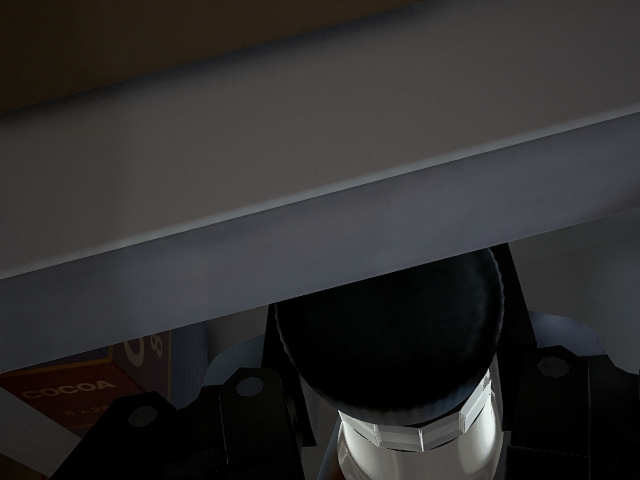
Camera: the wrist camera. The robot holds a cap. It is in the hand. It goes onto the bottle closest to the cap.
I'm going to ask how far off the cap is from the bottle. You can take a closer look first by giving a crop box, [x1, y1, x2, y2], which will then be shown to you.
[230, 130, 580, 480]
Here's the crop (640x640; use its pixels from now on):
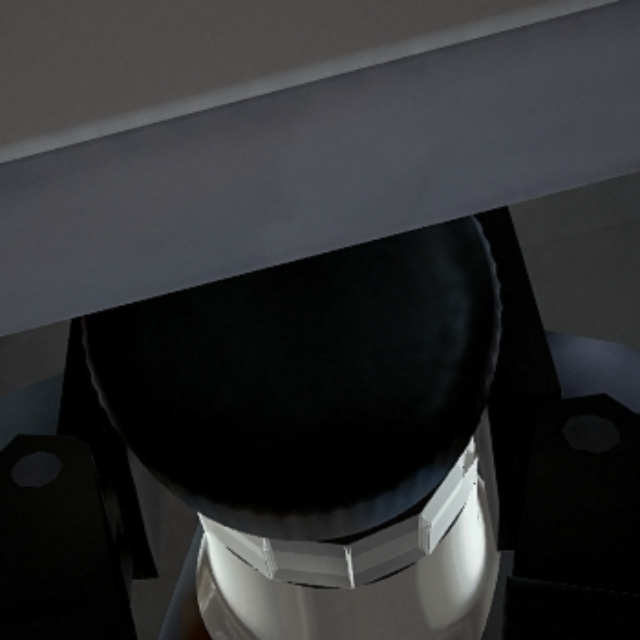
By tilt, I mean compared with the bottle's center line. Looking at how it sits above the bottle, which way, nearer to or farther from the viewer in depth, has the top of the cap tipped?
Toward the viewer
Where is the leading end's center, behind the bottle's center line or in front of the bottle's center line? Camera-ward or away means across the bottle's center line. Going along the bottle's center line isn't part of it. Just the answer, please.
behind
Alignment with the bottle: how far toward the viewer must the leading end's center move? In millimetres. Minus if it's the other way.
3
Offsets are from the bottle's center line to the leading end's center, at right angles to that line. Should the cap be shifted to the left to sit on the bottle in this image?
No
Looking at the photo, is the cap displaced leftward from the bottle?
Yes
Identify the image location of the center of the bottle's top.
(321, 400)
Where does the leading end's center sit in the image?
(296, 345)
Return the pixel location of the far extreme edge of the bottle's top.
(299, 261)
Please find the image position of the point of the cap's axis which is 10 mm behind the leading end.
(290, 315)
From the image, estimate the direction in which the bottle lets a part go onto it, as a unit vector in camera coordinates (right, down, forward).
[0.15, 0.51, 0.85]
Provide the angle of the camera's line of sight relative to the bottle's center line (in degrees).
22°
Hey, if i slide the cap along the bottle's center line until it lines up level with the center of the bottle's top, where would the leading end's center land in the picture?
(302, 380)
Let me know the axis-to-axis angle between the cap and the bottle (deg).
8°
